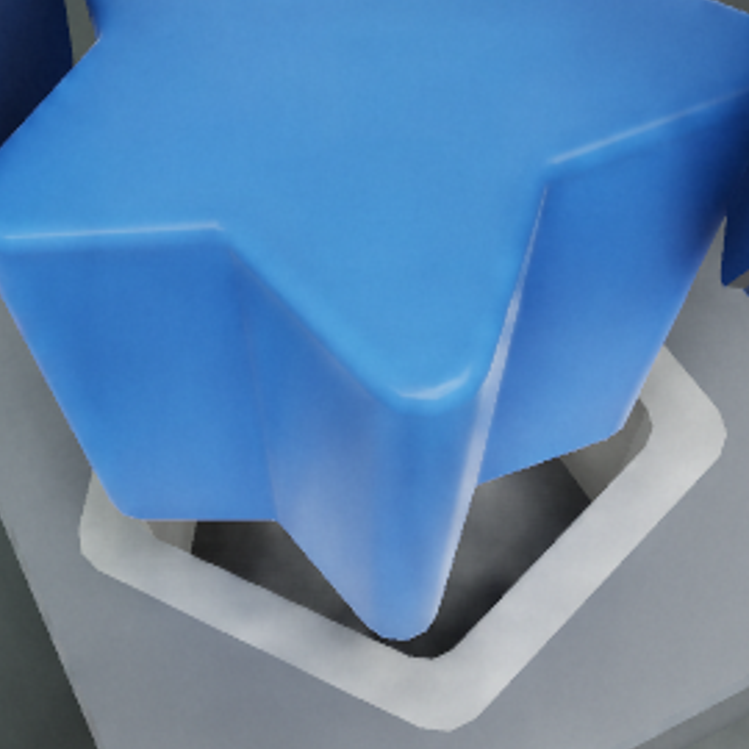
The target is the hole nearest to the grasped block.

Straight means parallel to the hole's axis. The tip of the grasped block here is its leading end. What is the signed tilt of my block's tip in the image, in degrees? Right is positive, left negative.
-2°

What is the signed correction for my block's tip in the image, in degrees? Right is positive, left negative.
2°

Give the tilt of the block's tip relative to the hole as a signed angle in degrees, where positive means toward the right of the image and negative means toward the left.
-2°

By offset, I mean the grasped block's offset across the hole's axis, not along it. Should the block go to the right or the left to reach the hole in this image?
The right

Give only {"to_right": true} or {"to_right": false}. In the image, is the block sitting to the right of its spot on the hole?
{"to_right": false}
